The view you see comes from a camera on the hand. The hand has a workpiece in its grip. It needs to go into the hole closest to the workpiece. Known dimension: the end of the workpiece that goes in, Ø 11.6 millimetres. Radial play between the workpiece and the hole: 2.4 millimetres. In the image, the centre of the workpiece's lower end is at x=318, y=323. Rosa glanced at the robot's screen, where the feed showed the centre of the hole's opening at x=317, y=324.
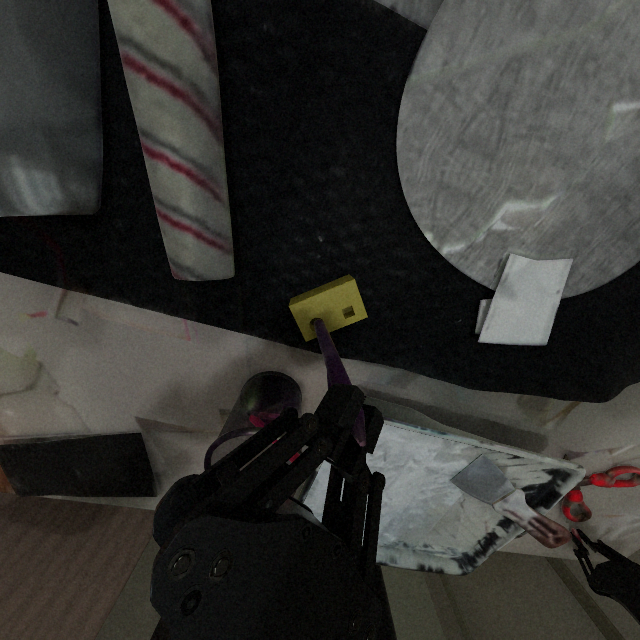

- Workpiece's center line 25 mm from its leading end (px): x=322, y=332
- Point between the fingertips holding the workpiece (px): x=362, y=391
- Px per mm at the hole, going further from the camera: 0.9
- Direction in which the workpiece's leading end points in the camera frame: [-0.12, -0.34, 0.93]
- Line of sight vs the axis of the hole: 22°
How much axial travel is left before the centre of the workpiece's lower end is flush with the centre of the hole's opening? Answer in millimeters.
Hard to tell at this size: about 0 to 17 mm. A closer look would settle it.
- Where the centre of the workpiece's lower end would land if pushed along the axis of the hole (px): x=318, y=322
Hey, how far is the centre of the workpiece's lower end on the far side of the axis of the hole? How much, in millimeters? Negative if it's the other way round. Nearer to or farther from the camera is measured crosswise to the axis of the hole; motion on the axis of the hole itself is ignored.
-2.1
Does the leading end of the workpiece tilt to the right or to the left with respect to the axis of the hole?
Left
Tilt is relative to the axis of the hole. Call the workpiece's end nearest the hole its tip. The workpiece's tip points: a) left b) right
a
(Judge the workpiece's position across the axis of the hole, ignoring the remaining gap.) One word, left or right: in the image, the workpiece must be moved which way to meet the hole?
left
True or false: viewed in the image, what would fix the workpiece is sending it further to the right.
False
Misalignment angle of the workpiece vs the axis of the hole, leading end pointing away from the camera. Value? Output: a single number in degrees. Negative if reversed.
0
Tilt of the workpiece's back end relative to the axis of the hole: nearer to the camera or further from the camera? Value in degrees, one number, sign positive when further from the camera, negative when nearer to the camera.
0
